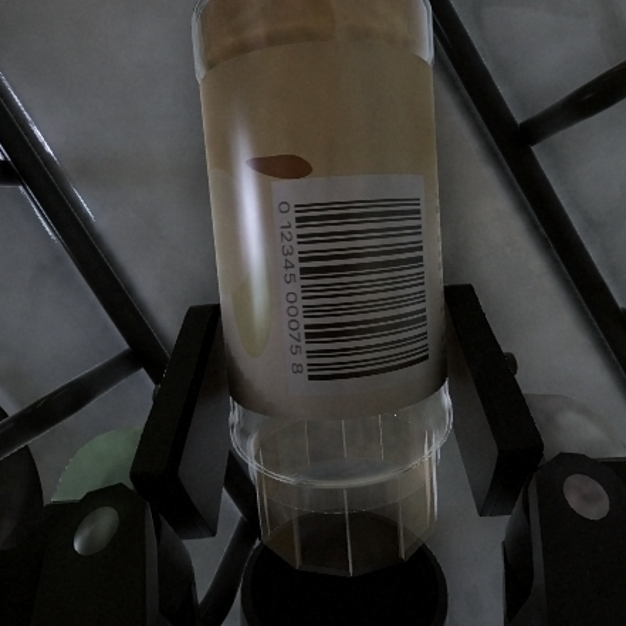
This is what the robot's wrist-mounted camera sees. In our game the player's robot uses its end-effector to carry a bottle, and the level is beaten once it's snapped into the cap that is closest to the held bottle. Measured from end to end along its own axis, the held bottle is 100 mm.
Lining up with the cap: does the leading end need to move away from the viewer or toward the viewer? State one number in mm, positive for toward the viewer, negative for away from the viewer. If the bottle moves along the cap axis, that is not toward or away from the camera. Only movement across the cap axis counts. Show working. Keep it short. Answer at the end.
Leading end at (347, 504), cap at (344, 573)
Gap along the axis ≈ 15.6 mm
Pushed straight in, it lands at (346, 572)
Its miss has a component of 0.6 px away from the viewer
Scale that way ≈ 3.7 px/mm
Offset = 0.6 / 3.7 = 0.2 mm
Answer: 0.2
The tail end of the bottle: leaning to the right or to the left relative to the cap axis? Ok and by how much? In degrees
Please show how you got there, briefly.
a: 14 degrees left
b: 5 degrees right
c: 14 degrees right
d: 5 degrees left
Leading end at (347, 504)
50 mm back along its center line: (330, 272)
If it were straight, that would be at (353, 271)
The difference has a component of 22.8 px to the left
At about 4.89 px/mm, that's 22.8 / 4.89 = 4.7 mm
Its tail end leans asin(4.7 / 50) = 5° that way, so its leading end points to the right
Answer: d
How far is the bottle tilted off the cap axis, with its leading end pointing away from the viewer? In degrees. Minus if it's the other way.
1
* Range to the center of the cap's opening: 11.4 cm
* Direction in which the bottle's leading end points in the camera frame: [0.07, 0.99, 0.09]
